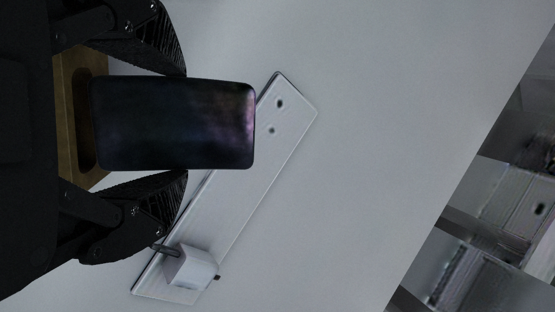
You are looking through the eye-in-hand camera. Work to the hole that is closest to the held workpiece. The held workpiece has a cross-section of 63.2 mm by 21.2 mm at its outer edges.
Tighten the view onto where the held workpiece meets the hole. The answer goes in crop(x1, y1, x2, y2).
crop(10, 0, 300, 290)
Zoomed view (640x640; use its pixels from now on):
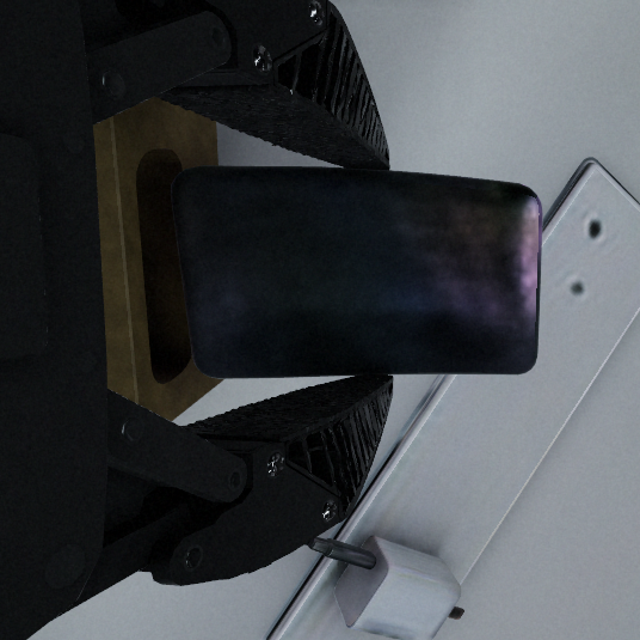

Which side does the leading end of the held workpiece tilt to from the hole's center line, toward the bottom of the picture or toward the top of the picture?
down

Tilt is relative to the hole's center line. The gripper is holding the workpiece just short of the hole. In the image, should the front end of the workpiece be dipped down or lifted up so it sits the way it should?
up

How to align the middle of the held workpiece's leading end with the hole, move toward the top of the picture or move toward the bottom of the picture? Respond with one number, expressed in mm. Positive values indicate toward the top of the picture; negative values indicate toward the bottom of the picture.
0.3

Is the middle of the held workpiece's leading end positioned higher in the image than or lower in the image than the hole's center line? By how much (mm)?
0.3 mm lower

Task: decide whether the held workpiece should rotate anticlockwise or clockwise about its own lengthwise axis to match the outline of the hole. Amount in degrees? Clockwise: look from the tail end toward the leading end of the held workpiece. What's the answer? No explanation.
1° anticlockwise

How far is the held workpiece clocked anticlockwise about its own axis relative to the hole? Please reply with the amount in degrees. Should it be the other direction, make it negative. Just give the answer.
-1

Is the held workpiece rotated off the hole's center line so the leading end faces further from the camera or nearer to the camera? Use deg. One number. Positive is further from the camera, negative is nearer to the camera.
-3

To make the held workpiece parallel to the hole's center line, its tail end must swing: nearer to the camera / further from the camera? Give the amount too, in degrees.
3° nearer

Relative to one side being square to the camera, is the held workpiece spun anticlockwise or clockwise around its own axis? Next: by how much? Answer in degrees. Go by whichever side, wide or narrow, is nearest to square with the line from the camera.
10° anticlockwise

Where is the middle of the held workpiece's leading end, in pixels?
[184, 271]

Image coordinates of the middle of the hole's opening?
[167, 268]

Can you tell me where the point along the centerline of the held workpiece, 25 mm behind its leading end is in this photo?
[276, 273]

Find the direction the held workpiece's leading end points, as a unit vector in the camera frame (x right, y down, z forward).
[-0.98, 0.00, -0.19]

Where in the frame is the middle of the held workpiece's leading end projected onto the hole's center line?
[184, 270]

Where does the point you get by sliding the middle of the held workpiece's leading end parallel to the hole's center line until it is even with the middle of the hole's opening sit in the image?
[167, 269]
